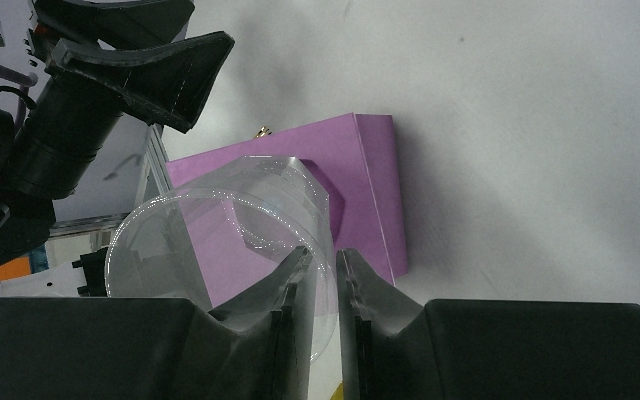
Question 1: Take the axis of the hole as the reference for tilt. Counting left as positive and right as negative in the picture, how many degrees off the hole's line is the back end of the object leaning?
-2°

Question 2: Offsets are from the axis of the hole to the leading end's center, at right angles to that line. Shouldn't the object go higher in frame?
No

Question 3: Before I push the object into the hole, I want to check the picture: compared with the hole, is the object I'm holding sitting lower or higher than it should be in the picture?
higher

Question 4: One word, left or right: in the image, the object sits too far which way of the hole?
left

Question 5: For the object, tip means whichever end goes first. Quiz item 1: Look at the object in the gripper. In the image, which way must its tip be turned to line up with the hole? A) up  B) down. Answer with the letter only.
B

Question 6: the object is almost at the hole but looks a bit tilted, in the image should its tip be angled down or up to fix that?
its tip should be angled down.

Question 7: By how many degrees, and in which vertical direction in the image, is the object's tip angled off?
10° up
